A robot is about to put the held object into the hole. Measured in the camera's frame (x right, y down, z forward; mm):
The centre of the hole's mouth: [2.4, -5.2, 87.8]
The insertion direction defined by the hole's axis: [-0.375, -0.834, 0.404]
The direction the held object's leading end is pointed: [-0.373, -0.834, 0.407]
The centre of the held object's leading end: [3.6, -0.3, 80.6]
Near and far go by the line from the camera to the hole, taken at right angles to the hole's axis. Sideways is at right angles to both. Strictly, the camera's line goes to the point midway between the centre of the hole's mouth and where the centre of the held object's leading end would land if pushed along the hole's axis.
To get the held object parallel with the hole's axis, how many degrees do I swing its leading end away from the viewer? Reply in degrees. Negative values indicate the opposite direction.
0

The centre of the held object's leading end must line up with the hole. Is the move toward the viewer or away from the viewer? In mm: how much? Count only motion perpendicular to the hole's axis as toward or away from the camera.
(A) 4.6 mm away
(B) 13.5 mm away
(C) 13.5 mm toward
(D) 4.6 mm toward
A

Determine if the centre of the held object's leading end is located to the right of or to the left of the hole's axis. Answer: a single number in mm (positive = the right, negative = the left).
-0.7
